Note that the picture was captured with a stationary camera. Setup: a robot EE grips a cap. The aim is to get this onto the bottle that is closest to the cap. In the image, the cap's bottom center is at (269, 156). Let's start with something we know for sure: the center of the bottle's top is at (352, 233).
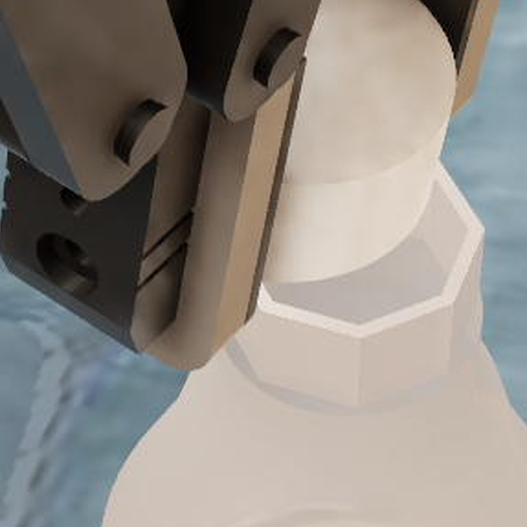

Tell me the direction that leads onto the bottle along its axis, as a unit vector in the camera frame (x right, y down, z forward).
[-0.13, 0.71, 0.69]
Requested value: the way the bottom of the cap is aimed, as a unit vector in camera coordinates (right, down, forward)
[-0.25, 0.72, 0.65]
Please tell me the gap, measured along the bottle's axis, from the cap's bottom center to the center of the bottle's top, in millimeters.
10.4 mm
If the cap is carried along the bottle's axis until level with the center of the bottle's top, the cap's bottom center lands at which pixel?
(268, 228)
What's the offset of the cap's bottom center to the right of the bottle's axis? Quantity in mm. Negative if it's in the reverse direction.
-8.0
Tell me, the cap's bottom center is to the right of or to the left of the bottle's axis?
Left
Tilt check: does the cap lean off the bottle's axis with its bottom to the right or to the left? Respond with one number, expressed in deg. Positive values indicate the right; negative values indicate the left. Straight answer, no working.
-7
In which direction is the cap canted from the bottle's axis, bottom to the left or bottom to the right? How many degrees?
Left, 7°
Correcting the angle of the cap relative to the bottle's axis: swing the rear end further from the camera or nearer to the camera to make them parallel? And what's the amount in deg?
Nearer, 1°
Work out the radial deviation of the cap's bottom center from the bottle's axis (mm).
8.0 mm
